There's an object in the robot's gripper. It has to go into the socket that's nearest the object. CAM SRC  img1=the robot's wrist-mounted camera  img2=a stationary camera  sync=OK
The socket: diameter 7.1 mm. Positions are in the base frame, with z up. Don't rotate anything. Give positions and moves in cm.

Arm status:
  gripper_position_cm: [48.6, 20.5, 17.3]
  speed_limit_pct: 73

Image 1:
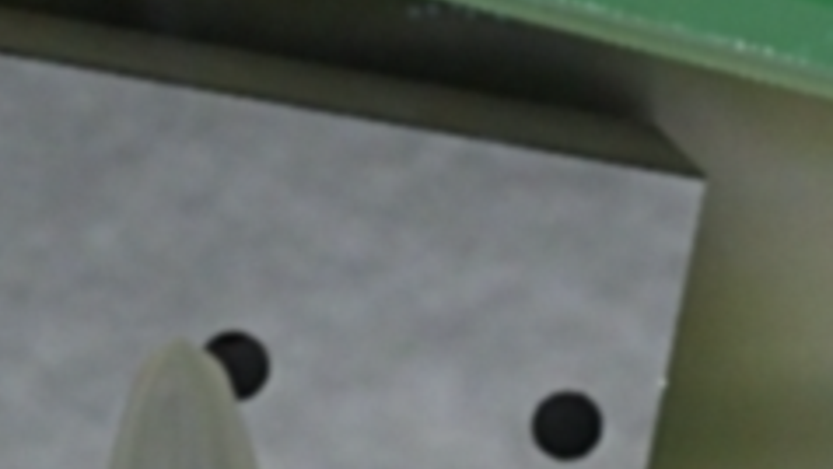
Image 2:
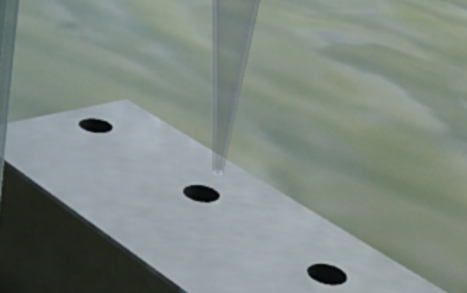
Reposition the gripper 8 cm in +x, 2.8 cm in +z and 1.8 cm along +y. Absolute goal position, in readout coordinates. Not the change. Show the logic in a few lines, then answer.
Now at [48.6, 20.5, 17.3]
Move by [8.0, 1.8, 2.8]
x: 48.6 + 8.0 = 56.6
y: 20.5 + 1.8 = 22.3
z: 17.3 + 2.8 = 20.1
=> [56.6, 22.3, 20.1]
